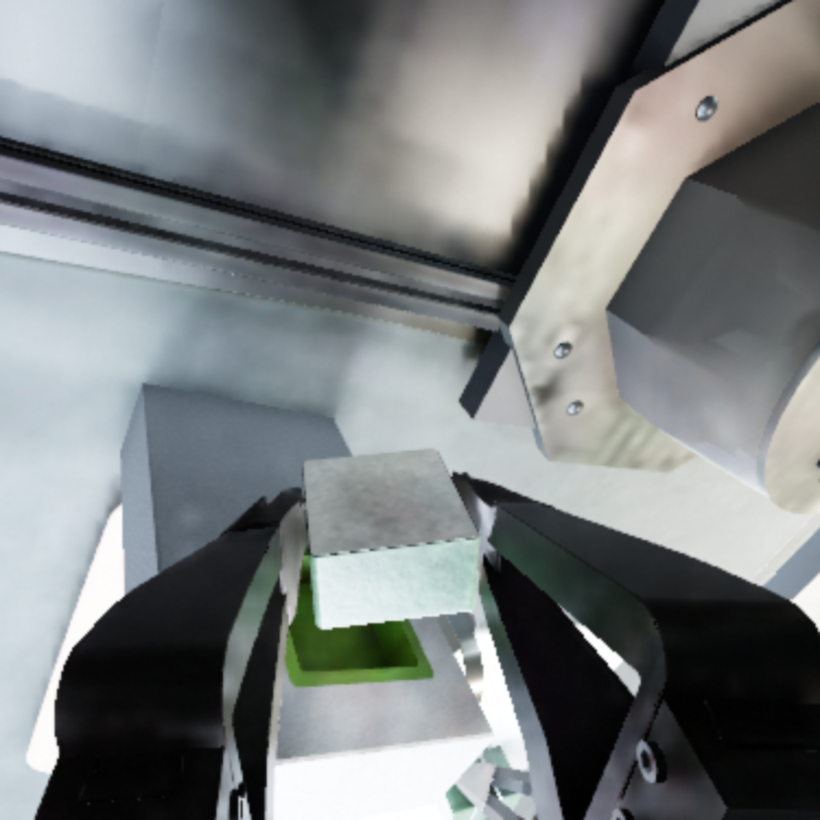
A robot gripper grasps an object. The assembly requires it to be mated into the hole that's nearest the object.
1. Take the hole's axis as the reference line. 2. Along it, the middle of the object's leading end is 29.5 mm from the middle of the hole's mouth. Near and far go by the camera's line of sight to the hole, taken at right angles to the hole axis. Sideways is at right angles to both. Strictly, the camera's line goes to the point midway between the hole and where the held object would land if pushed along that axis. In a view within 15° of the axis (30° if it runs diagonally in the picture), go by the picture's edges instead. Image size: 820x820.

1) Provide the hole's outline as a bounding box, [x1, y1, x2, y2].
[268, 553, 420, 672]

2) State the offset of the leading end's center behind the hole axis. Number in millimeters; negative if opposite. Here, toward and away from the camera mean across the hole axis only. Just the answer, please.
-11.1

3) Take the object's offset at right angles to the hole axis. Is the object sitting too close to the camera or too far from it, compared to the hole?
Too close

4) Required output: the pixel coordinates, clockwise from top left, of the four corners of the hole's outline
[268, 553], [371, 558], [420, 666], [301, 672]

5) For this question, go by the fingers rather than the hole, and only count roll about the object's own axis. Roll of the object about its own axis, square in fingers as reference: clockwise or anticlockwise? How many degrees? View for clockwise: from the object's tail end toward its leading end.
3 deg anticlockwise

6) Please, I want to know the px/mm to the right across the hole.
3.5

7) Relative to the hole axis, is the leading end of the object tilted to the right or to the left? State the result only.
Right

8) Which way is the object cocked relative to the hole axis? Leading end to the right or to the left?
Right

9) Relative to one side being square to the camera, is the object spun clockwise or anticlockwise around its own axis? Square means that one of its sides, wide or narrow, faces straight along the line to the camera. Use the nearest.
Anticlockwise

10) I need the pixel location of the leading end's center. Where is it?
[383, 564]

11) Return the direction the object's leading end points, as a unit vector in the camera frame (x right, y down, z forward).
[0.06, 0.91, 0.41]

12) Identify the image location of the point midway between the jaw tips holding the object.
[377, 488]

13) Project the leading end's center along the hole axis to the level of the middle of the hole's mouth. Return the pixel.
[336, 639]

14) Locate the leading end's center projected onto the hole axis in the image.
[385, 535]

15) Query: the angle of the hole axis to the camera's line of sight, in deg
47

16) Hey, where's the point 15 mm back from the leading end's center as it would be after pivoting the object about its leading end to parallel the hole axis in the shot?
[410, 521]

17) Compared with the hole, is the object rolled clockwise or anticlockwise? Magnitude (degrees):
14 deg clockwise

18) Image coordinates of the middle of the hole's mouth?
[341, 607]

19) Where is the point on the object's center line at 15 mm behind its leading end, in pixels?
[381, 515]
